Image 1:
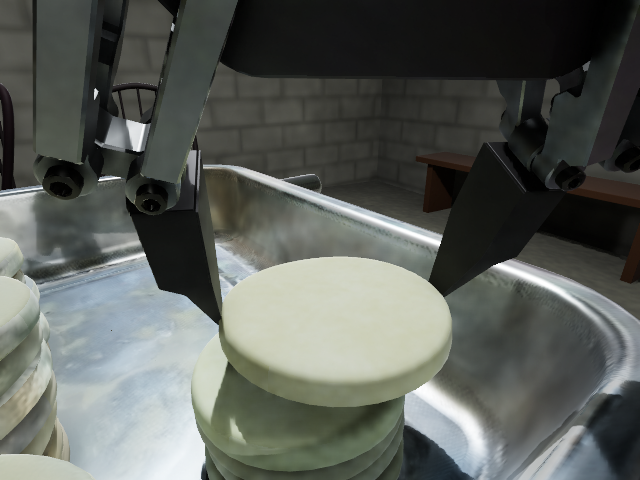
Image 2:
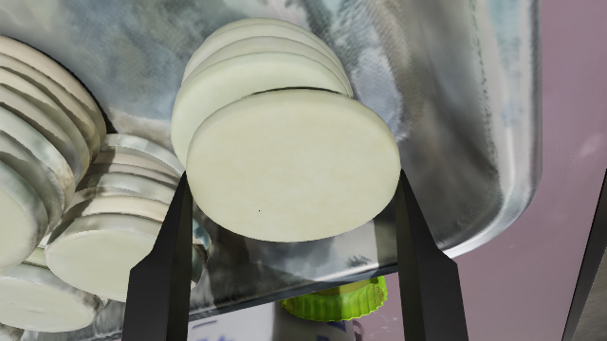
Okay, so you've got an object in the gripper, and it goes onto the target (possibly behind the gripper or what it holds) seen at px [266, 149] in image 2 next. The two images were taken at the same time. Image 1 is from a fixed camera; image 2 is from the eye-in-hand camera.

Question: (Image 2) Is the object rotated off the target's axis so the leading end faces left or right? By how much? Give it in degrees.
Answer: 1° left
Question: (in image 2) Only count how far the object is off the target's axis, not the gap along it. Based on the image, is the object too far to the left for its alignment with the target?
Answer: No
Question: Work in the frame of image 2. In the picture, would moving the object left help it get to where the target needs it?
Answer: Yes
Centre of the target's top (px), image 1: [303, 351]
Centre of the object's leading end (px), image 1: [334, 321]
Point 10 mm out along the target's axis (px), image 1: [302, 328]
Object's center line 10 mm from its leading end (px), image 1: [335, 296]
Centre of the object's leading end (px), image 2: [294, 170]
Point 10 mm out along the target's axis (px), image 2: [265, 166]
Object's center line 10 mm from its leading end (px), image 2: [294, 189]
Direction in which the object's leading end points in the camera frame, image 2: [-0.03, -0.71, 0.70]
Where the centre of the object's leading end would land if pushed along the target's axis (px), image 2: [294, 150]
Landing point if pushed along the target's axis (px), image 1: [333, 348]
